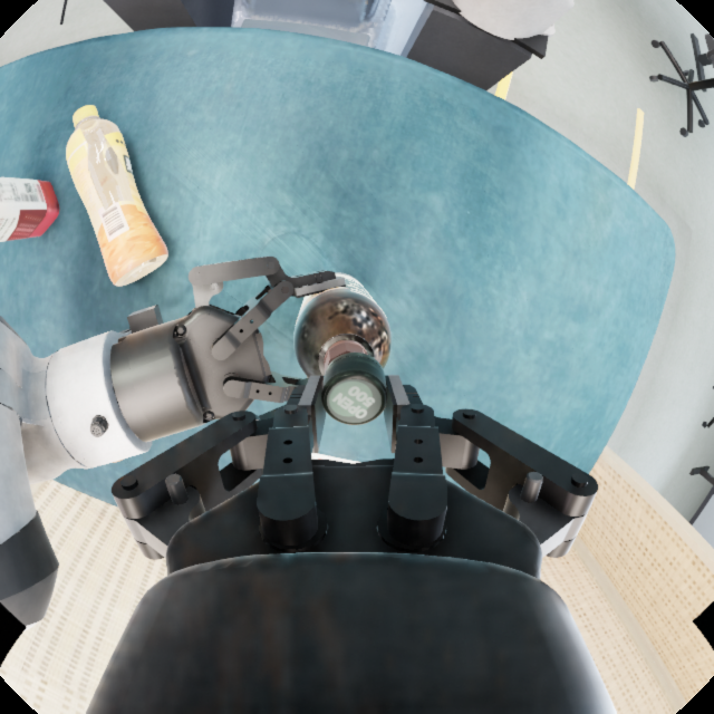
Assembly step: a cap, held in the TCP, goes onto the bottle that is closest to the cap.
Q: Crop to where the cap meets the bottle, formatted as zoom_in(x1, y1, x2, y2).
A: zoom_in(280, 330, 400, 450)
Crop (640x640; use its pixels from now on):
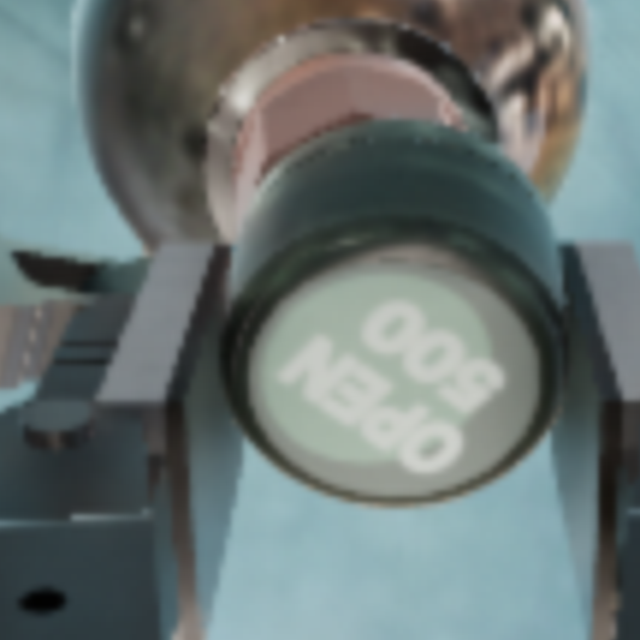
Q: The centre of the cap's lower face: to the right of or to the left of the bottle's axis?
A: right
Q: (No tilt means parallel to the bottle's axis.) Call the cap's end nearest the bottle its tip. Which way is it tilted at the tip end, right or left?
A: right
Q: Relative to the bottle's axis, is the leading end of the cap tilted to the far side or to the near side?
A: near side
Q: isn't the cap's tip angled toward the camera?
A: yes
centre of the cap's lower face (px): (397, 260)
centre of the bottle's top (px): (366, 233)
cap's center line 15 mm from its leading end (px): (396, 355)
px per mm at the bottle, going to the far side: 9.7
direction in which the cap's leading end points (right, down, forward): [0.00, -0.48, 0.88]
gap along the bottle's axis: 7.0 mm
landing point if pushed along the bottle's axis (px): (389, 230)
